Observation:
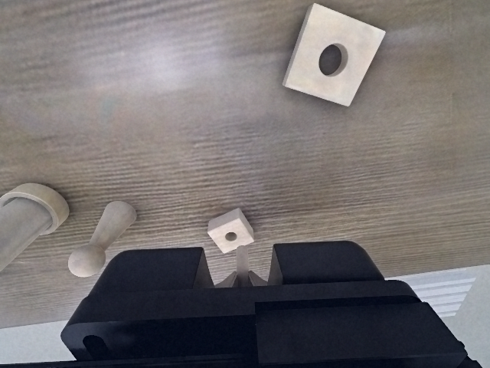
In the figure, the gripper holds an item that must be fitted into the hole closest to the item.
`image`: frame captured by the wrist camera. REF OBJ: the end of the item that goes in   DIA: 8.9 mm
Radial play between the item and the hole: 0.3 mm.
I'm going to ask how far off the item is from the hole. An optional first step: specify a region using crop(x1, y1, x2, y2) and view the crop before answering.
crop(200, 200, 300, 300)
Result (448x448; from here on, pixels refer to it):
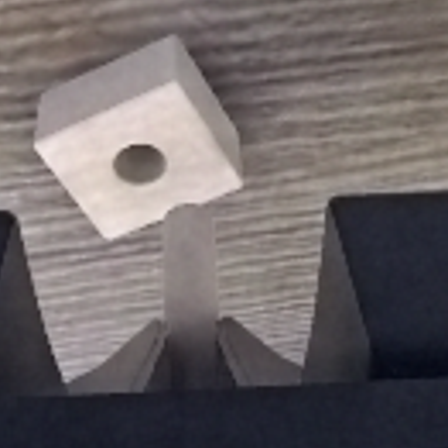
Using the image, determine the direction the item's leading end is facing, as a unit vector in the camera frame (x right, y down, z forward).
[-0.03, -0.51, 0.86]
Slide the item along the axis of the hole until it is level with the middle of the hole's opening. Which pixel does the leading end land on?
(185, 154)
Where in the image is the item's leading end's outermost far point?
(188, 238)
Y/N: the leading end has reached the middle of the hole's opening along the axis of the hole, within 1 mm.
No
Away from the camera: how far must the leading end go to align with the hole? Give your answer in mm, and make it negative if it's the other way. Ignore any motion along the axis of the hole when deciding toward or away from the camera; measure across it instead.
2.5
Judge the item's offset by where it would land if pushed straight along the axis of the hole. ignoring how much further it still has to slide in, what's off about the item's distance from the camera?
it's too close
